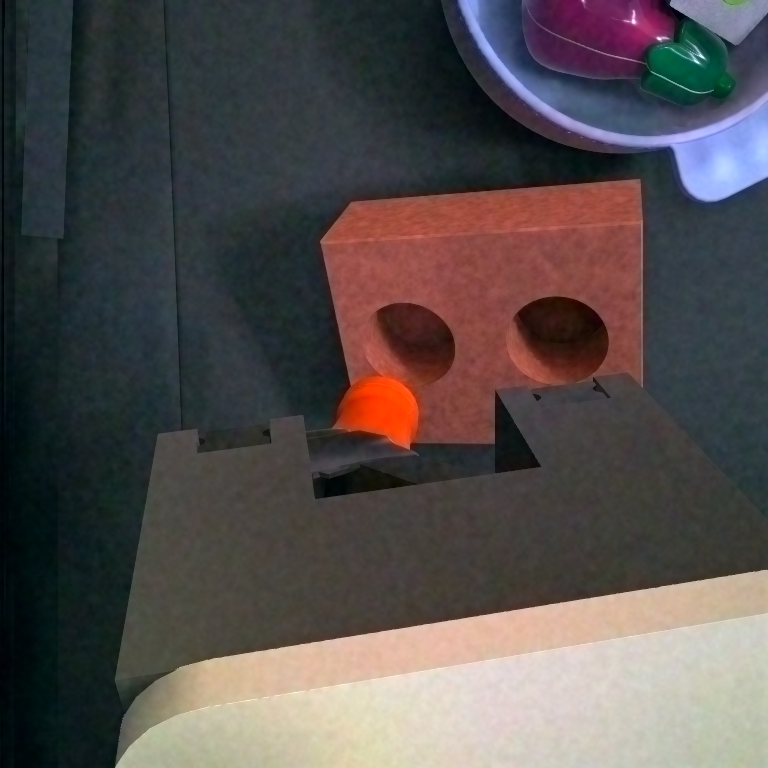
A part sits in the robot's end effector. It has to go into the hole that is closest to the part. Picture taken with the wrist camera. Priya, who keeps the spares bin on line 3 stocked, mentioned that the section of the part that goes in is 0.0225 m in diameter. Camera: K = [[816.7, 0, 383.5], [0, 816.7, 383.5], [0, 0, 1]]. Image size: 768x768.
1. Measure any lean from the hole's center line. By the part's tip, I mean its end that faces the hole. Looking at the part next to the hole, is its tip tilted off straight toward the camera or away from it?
Its tip is tilted off away from the camera.
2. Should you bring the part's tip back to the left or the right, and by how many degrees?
The right, 3°
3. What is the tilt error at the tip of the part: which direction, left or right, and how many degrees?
Left, 3°
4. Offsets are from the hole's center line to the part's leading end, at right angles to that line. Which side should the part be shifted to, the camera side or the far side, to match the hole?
The far side, 1.8 mm.
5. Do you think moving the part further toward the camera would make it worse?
Yes
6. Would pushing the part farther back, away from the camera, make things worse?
No
